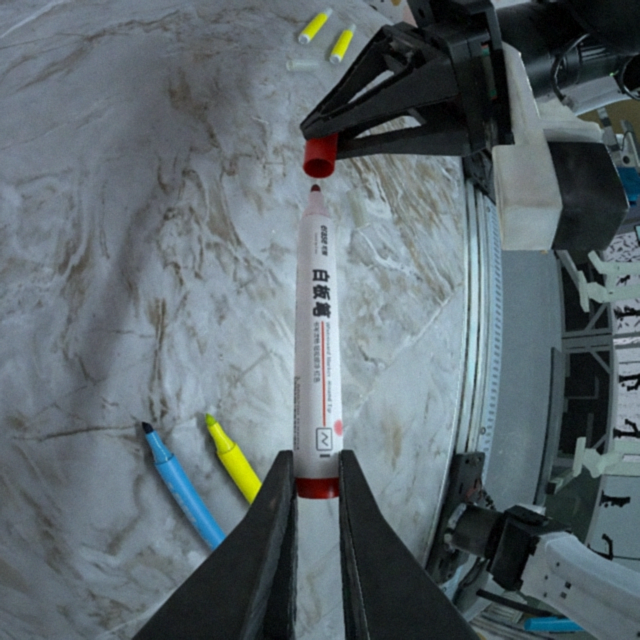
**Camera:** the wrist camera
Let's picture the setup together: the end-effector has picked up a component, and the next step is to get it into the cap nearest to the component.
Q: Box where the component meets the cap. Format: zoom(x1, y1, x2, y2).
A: zoom(250, 140, 360, 250)
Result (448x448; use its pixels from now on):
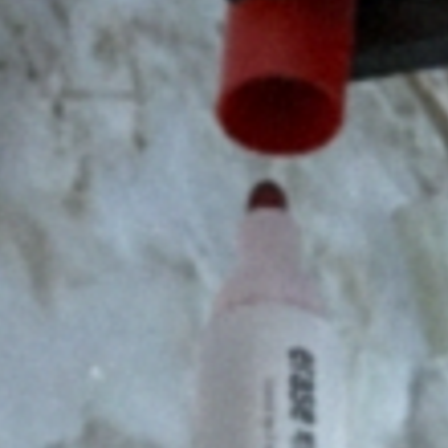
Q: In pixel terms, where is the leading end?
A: (267, 183)
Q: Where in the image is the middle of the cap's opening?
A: (279, 115)
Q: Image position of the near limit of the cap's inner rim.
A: (283, 76)
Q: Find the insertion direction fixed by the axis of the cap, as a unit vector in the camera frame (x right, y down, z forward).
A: [0.06, -0.95, 0.29]
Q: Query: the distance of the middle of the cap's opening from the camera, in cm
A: 16.0 cm
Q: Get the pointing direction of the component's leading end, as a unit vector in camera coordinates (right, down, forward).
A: [-0.01, -0.92, 0.39]
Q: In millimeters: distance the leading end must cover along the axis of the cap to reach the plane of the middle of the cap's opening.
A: 9.2 mm
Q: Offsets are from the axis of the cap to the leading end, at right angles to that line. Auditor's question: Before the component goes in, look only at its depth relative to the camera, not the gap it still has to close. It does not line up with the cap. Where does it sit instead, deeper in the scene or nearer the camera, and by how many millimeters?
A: Deeper in the scene, 2.5 mm
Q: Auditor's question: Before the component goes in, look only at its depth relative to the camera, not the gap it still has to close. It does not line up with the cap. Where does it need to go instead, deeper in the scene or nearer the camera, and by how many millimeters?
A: Nearer the camera, 2.5 mm
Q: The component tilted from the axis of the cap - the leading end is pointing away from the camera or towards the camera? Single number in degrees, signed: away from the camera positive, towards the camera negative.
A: 7
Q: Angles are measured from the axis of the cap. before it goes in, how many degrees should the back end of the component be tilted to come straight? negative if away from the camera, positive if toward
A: -7°
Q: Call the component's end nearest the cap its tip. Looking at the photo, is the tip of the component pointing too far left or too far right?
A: It's pointing too far left.
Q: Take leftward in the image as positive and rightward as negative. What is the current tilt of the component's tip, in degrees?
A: 4°
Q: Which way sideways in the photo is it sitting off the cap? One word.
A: left
